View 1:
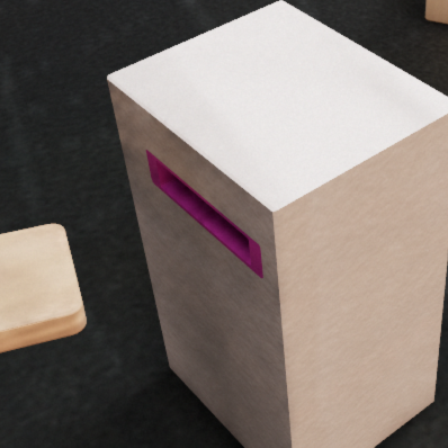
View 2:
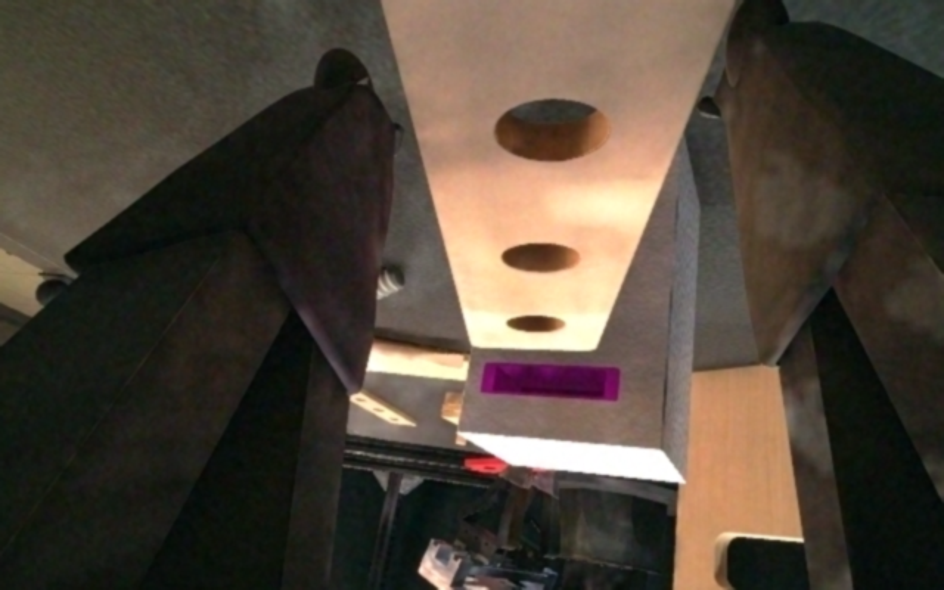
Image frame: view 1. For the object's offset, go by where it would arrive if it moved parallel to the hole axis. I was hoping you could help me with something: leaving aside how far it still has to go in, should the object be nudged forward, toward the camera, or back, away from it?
forward

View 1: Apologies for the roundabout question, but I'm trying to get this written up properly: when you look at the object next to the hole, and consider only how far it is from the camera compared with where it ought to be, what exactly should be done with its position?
Move it closer to the camera

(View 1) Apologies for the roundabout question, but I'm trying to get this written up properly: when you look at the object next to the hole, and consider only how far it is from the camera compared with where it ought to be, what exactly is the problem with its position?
It's too far from the camera

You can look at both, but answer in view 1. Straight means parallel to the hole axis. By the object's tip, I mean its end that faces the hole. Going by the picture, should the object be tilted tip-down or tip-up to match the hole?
tip-up

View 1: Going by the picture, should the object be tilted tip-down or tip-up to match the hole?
tip-up

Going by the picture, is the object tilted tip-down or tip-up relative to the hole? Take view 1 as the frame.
tip-down

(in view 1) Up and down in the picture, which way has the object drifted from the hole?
Up

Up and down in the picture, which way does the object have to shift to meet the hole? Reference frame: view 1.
Down

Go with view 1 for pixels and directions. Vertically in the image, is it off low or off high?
High

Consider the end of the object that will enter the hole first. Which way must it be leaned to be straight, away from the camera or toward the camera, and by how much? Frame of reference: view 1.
Away from the camera, 12°

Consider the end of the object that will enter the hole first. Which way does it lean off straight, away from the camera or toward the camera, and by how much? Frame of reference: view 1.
Toward the camera, 12°

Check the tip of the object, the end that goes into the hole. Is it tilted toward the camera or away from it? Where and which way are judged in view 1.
Toward the camera
